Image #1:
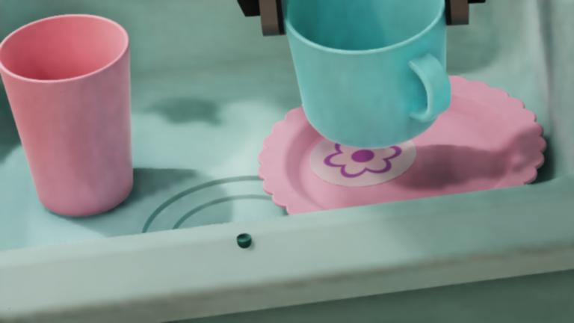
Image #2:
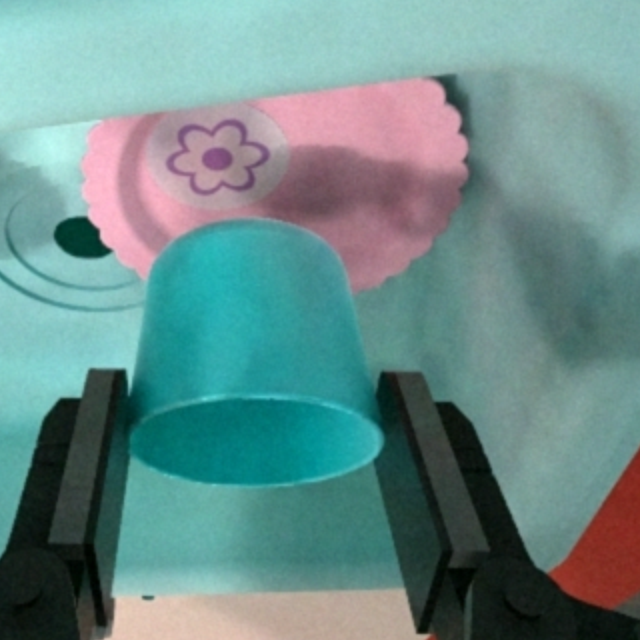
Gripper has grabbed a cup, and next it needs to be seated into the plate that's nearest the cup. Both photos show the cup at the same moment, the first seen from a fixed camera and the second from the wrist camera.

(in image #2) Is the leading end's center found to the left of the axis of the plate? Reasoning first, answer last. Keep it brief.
Leading end at x=245, y=265, plate at x=262, y=197
Gap along the axis ≈ 17.8 mm
Pushed straight in, it lands at x=242, y=210
Its miss has a component of 20.3 px to the left
Scale that way ≈ 4.13 px/mm
Offset = 20.3 / 4.13 = 4.9 mm
Answer: yes

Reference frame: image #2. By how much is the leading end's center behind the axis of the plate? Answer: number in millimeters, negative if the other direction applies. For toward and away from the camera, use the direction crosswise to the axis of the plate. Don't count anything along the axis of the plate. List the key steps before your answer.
Image #2: leading end at x=245, y=265, plate at x=262, y=197
Image #1: leading end at x=375, y=112, plate at x=394, y=152
Let g be the gap along the axis, d the offset away from image #2's camera, and s the offset to the right in image #2
s ≈ -4.9 mm
In image #2 it looks 15.0 mm out along the axis: 0.69 g + 0.72 d + 0.02 s = 15.0
In image #1 it looks 12.8 mm out along the axis: 0.84 g - 0.55 d + 0.01 s = 12.8
Solving: g = 17.8 mm, d = 3.9 mm
Answer: 3.9

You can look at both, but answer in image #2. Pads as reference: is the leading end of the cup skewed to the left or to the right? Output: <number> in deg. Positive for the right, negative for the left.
0

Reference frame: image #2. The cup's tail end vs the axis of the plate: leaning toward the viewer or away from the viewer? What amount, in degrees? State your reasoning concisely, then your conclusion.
If it were straight, the cup would be seen about 49° from end-on
It's seen about 56° from end-on
Its tail end leans 56 - 49 = 7° away from the viewer, so its leading end points toward the viewer
Answer: 7° away
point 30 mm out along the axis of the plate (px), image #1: x=387, y=70
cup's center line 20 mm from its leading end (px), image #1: x=370, y=60
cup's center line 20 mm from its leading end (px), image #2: x=248, y=344
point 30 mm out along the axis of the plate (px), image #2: x=270, y=296
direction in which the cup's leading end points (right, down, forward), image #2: [0.02, -0.79, 0.61]
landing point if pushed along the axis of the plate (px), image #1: x=380, y=160

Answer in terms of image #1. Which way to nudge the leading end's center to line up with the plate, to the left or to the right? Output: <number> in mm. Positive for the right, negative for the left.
4.8

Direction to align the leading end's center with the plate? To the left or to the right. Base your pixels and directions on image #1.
right
